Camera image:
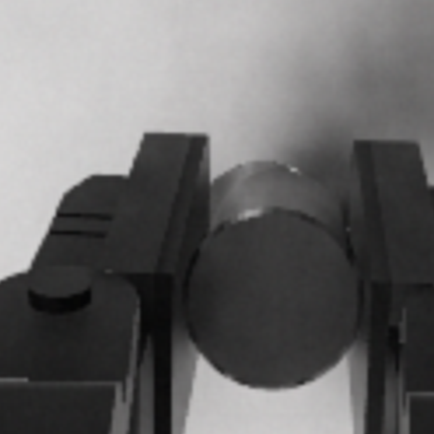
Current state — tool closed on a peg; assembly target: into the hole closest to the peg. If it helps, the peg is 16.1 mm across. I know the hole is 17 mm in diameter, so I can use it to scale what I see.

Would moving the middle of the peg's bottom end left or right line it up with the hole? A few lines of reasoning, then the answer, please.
Leading end at (278, 235), hole at (262, 231)
Gap along the axis ≈ 2.9 mm
Pushed straight in, it lands at (278, 230)
Its miss has a component of 16.4 px right
Scale that way ≈ 8.11 px/mm
Offset = 16.4 / 8.11 = 2.0 mm
=> Left
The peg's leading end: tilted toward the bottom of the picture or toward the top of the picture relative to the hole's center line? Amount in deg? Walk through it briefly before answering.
Leading end at (278, 235)
30 mm back along its center line: (275, 269)
If it were straight, that would be at (276, 293)
The difference has a component of 23.8 px toward the top of the picture
At about 9.82 px/mm, that's 23.8 / 9.82 = 2.4 mm
Its tail end leans asin(2.4 / 30) = 5° that way, so its leading end points toward the bottom of the picture
=> Down, 5°
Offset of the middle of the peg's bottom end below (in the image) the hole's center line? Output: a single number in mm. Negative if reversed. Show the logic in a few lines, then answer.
Leading end at (278, 235), hole at (262, 231)
Gap along the axis ≈ 2.9 mm
Pushed straight in, it lands at (278, 230)
Its miss has a component of 1.2 px toward the top of the picture
Scale that way ≈ 8.05 px/mm
Offset = 1.2 / 8.05 = 0.1 mm
=> -0.1
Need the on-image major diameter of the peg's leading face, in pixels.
133 px
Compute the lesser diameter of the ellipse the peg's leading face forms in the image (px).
131 px
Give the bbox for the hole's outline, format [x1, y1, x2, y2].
[192, 162, 331, 300]
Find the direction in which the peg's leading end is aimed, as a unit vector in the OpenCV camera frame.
[0.00, 0.04, 1.00]
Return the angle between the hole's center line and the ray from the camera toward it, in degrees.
11°
